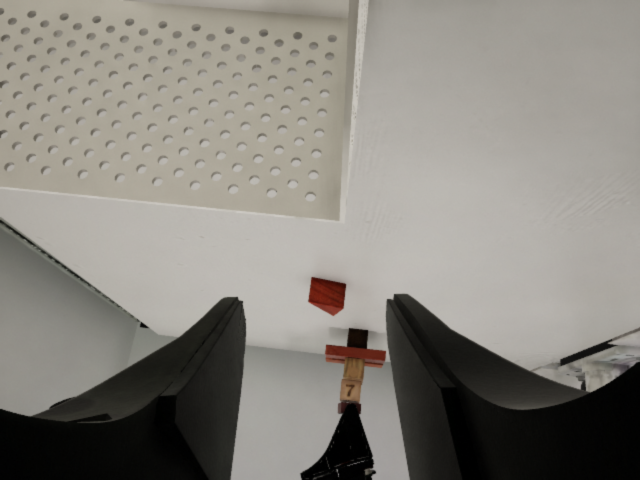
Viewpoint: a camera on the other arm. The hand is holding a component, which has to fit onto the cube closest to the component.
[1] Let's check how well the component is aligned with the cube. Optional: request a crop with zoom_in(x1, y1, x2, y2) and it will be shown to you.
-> zoom_in(300, 350, 400, 450)
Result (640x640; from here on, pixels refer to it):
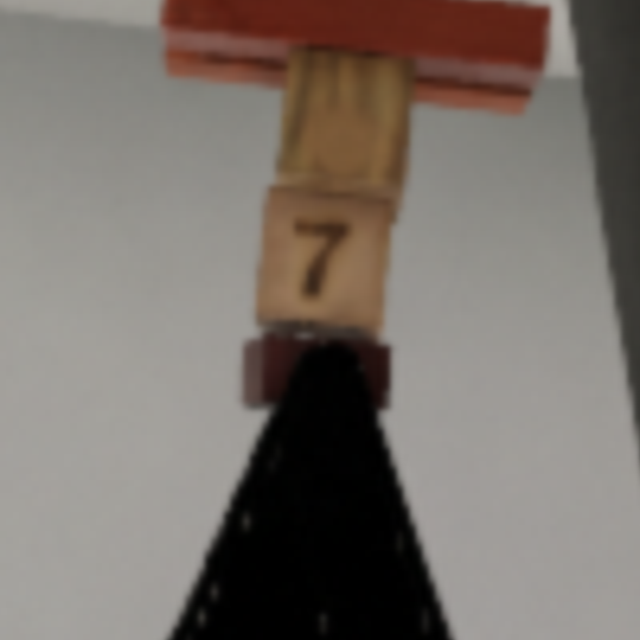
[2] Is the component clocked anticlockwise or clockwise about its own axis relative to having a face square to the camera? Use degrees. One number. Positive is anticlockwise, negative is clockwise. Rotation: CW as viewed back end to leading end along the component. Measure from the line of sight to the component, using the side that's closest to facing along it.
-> -11
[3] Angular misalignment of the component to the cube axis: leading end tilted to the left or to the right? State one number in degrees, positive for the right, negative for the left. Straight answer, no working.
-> -3
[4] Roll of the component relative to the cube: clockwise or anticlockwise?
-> clockwise
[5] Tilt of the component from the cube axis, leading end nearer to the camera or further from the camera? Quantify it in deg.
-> 1° nearer
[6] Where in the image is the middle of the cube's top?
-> (317, 330)
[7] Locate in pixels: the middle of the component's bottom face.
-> (316, 341)
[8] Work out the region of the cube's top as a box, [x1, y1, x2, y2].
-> [253, 316, 383, 344]
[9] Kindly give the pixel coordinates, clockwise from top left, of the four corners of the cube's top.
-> (253, 316), (383, 332), (379, 344), (254, 329)
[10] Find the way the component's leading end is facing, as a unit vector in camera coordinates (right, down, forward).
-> [0.07, -0.93, 0.36]
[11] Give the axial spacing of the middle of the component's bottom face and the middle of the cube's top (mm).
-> 2.4
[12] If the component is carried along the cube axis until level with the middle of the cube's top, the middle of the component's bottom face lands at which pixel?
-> (317, 331)
